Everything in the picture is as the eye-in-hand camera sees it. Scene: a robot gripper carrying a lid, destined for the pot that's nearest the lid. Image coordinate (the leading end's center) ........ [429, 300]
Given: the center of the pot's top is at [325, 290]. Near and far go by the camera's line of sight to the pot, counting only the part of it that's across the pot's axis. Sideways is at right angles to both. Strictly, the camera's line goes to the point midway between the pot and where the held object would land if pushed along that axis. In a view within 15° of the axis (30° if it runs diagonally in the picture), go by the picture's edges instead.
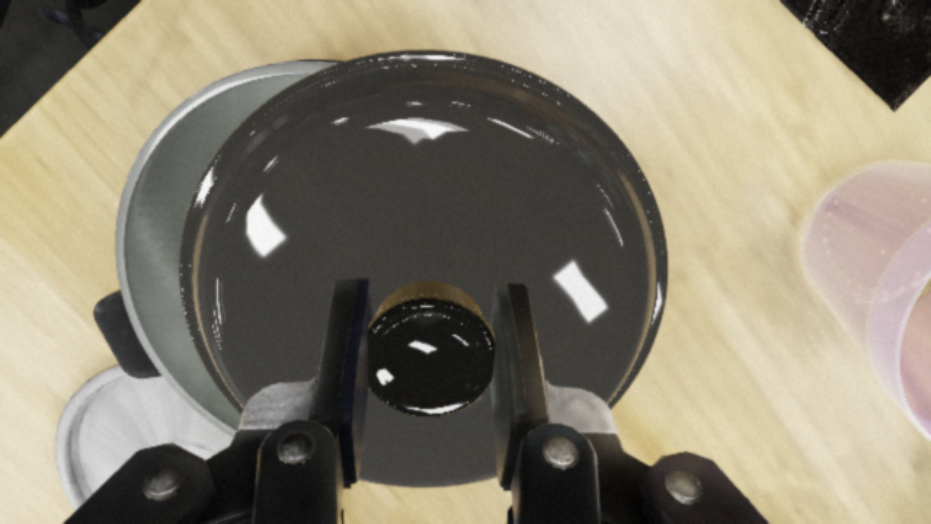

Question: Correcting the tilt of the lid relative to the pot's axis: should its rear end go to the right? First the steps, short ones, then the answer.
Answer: Leading end at [429, 300]
20 mm back along its center line: [429, 342]
If it were straight, that would be at [417, 335]
The difference has a component of 13.1 px to the right
At about 4.43 px/mm, that's 13.1 / 4.43 = 3.0 mm
Its rear end leans asin(3.0 / 20) = 9° that way, so its leading end points to the left
Answer: No
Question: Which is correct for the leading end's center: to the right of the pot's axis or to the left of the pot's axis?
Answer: Right
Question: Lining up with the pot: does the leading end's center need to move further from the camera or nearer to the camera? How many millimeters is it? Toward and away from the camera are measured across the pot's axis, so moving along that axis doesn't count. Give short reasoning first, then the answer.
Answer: Leading end at [429, 300], pot at [325, 290]
Gap along the axis ≈ 16.2 mm
Pushed straight on, it lands at [436, 277]
Its miss has a component of 62.9 px nearer to the camera
Scale that way ≈ 3.26 px/mm
Offset = 62.9 / 3.26 = 19.3 mm
Answer: 19.3 mm further
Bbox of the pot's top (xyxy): [113, 63, 544, 470]
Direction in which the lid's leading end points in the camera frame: [-0.05, -0.41, 0.91]
